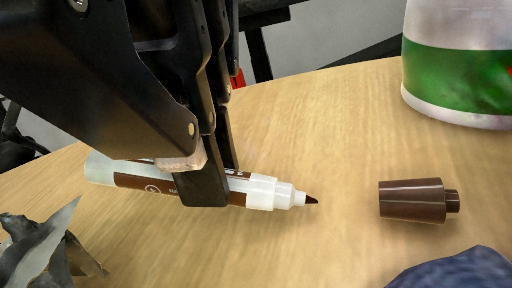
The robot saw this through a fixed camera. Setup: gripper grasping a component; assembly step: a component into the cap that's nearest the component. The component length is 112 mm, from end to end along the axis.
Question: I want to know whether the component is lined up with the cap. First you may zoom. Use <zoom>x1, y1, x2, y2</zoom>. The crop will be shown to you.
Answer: <zoom>250, 90, 420, 260</zoom>
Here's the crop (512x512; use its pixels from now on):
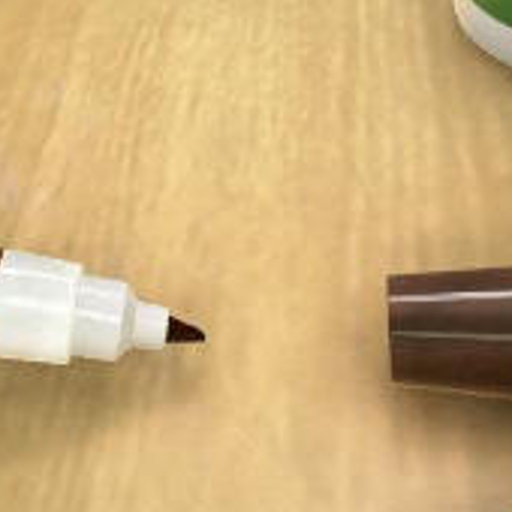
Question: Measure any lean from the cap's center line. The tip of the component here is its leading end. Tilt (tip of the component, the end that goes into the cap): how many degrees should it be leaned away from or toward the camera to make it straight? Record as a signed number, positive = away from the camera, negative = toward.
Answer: -17°
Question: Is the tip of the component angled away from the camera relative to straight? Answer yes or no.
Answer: yes
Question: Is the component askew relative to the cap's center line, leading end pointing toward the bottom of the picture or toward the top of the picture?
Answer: Down
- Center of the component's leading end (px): x=206, y=336
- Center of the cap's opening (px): x=388, y=329
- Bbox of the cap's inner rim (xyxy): [386, 280, 391, 378]
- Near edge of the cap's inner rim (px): x=388, y=328
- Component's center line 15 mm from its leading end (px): x=110, y=320
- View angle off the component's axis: 83 deg
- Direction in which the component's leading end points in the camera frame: [0.98, 0.14, -0.11]
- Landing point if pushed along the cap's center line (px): x=389, y=341
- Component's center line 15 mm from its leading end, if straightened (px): x=113, y=333
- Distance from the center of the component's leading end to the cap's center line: 3.0 mm
